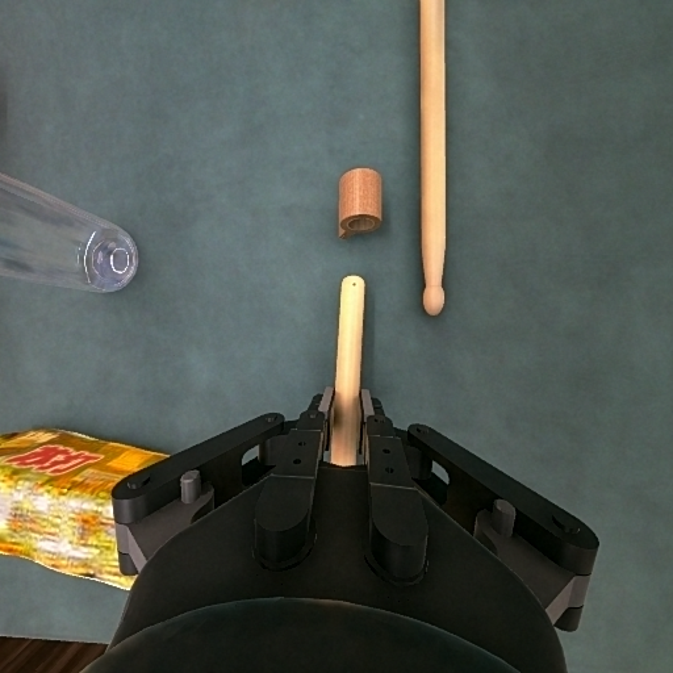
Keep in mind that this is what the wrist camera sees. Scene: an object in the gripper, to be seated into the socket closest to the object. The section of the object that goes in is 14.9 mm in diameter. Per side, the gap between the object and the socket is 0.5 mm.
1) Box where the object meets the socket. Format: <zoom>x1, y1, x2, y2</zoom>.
<zoom>260, 190, 430, 360</zoom>
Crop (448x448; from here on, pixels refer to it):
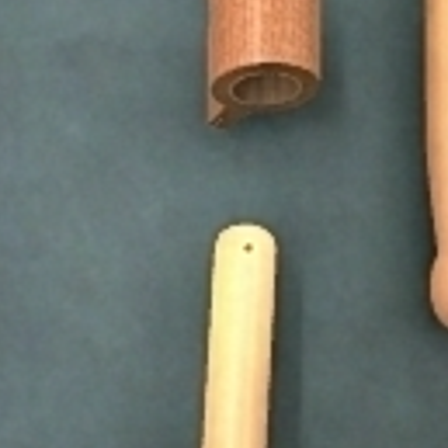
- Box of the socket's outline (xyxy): [232, 73, 298, 104]
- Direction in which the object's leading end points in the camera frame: [0.06, -0.99, 0.08]

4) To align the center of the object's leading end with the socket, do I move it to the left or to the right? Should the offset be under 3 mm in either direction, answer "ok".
Right

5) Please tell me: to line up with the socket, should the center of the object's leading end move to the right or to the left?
Right

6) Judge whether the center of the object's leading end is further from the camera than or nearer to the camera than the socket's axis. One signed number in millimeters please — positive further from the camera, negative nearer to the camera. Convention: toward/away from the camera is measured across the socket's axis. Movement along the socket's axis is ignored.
+1.6
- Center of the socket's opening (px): (264, 89)
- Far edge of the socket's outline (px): (264, 104)

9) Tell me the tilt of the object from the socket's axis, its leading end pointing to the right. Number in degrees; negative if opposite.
+3.3

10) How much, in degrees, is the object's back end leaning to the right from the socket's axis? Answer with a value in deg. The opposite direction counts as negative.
-3.3

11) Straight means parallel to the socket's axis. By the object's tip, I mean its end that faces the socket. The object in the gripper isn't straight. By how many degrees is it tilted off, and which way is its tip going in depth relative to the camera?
5.9°, tip away from the camera

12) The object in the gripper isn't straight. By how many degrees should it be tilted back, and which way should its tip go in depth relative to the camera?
5.9°, tip toward the camera
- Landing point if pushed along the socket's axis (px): (246, 93)
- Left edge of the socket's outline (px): (232, 91)
